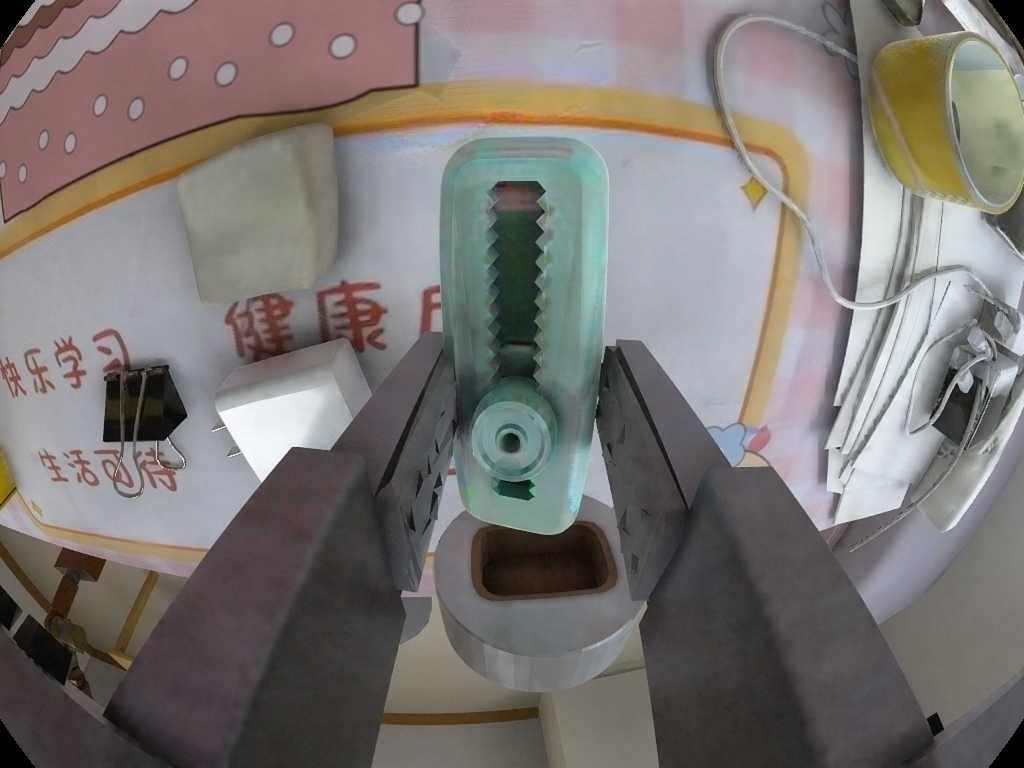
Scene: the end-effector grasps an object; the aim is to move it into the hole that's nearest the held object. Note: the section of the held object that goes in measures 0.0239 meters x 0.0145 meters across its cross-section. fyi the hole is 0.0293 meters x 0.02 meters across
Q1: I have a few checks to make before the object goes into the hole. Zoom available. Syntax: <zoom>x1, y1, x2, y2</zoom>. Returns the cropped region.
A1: <zoom>200, 60, 820, 680</zoom>
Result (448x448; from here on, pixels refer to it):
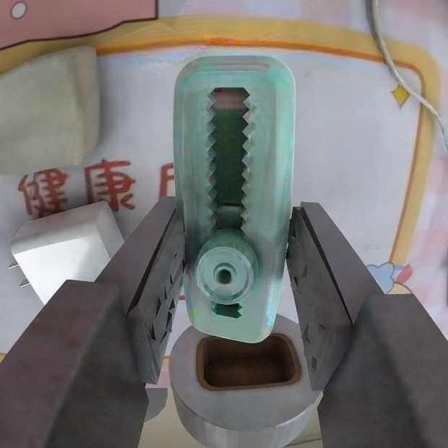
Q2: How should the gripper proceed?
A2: Turn the object 18.1° counterclockwise, as seen from its back end. Shift the object 5.0 mm right. Then guide it straight in.
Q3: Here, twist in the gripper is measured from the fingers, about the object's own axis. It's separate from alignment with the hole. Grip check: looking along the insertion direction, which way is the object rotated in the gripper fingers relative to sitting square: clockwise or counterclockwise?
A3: Clockwise
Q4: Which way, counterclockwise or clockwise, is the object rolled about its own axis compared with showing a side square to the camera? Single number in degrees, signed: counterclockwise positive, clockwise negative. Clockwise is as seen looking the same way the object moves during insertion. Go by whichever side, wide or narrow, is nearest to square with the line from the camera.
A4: -12.6
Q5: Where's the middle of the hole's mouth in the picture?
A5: [247, 360]
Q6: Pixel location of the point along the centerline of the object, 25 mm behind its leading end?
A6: [234, 255]
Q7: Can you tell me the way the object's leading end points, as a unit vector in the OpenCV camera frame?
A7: [0.00, 0.88, 0.48]
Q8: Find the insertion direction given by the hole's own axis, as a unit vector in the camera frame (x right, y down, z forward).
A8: [0.00, 0.88, 0.47]
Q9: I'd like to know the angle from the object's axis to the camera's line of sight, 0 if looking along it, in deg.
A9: 43.3
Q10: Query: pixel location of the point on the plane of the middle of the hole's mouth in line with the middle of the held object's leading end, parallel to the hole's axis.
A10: [232, 360]
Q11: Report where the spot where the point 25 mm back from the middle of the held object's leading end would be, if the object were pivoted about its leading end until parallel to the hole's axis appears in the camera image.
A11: [235, 255]
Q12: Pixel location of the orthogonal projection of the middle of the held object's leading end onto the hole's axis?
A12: [250, 328]
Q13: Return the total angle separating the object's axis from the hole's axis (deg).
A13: 0.8
